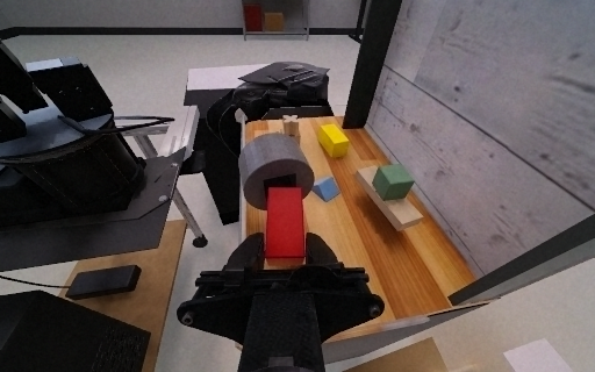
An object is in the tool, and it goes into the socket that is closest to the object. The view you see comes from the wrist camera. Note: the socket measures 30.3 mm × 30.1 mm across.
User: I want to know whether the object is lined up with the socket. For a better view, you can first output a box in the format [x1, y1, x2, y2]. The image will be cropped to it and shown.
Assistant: [240, 160, 370, 290]
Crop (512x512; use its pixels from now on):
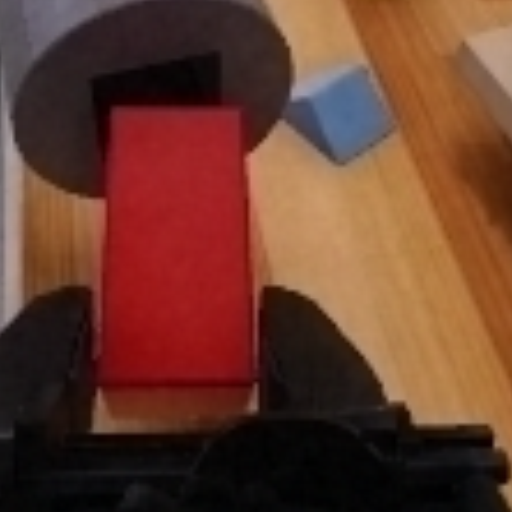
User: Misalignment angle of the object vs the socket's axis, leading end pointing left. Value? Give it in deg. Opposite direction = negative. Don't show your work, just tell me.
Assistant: -17.0
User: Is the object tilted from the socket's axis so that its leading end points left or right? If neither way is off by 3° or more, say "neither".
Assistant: Right
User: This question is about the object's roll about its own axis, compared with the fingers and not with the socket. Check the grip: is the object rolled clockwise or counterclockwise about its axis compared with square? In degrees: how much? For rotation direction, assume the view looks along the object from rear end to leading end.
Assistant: 0.5° clockwise
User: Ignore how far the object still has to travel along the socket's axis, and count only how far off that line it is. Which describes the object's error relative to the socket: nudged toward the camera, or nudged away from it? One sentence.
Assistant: It's nudged away from the camera.
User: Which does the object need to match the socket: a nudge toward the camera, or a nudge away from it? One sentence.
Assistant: It needs a nudge toward the camera.
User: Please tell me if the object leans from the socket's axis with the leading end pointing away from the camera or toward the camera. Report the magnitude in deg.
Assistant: 9.4° toward
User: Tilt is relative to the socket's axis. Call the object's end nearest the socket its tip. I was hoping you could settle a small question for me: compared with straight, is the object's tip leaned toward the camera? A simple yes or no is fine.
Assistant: Yes
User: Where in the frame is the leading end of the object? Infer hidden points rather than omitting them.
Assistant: (178, 137)
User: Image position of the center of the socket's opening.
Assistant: (159, 109)
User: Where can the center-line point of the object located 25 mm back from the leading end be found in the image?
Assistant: (177, 237)
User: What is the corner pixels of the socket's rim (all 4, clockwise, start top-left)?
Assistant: (88, 77), (220, 50), (220, 137), (103, 164)
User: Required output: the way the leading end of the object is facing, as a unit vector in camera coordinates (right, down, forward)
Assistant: [-0.03, -0.85, 0.53]
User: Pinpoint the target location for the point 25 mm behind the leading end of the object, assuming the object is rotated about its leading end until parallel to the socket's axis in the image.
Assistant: (207, 221)
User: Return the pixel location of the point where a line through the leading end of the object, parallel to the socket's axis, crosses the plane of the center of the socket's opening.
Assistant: (170, 117)
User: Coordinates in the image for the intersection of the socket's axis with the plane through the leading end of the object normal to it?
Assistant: (166, 130)
